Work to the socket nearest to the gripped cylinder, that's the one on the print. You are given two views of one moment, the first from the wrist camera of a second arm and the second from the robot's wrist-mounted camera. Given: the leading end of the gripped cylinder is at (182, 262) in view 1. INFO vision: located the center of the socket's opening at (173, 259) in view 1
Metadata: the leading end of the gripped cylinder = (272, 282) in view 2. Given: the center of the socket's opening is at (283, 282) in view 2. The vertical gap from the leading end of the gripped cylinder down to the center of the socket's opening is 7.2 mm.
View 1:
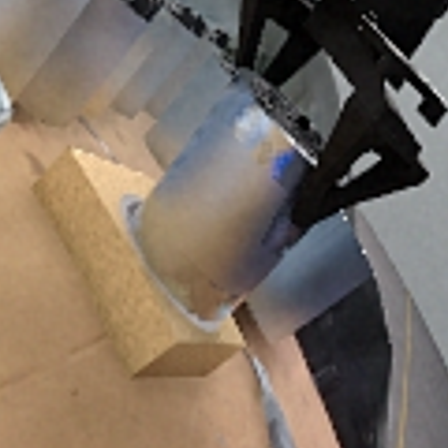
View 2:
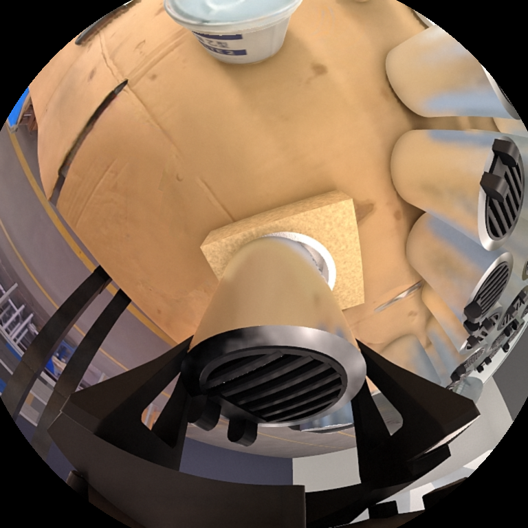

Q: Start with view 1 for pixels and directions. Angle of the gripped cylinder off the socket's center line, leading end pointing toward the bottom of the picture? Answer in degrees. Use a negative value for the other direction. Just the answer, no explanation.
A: 5

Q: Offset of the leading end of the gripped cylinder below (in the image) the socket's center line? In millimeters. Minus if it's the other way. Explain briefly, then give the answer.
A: Leading end at (182, 262), socket at (173, 259)
Gap along the axis ≈ 7.2 mm
Pushed straight in, it lands at (174, 269)
Its miss has a component of 8.3 px toward the bottom of the picture
Scale that way ≈ 1.68 px/mm
Offset = 8.3 / 1.68 = 4.9 mm
So: 4.9

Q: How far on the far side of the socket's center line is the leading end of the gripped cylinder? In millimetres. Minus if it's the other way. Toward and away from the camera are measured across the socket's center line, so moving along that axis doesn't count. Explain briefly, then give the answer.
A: View 1: leading end at (182, 262), socket at (173, 259)
View 2: leading end at (272, 282), socket at (283, 282)
Let g be the gap along the axis, d the offset away from view 1's camera, and s the offset downward in view 1
s ≈ 4.9 mm
In view 1 it looks 3.8 mm out along the axis: 0.95 g + 0.3 d = 3.8
In view 2 it looks -9.6 mm across the axis (right is positive): 0.54 d - 0.84 s = -9.6
Solving: g = 7.2 mm, d = -10.2 mm
So: -10.2

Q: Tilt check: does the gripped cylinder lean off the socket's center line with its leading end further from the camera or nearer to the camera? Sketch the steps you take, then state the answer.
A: If it were straight, the gripped cylinder would be seen about 73° from end-on
It's seen about 66° from end-on
Its tail end leans 73 - 66 = 7° nearer to the camera, so its leading end points further from the camera
So: further

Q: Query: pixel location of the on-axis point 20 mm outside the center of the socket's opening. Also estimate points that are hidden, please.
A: (195, 238)

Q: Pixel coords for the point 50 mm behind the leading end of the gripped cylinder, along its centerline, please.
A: (234, 202)

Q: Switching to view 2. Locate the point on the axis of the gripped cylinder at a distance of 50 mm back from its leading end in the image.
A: (273, 317)

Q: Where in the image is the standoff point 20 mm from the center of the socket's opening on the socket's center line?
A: (284, 296)

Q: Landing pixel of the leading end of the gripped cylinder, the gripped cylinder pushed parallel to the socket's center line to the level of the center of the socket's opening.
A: (272, 277)

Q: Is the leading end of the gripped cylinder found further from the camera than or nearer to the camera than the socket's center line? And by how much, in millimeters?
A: nearer, 5.5 mm

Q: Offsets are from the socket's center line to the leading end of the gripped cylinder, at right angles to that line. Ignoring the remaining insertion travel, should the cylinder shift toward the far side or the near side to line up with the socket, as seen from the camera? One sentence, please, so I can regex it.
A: It should shift toward the far side.
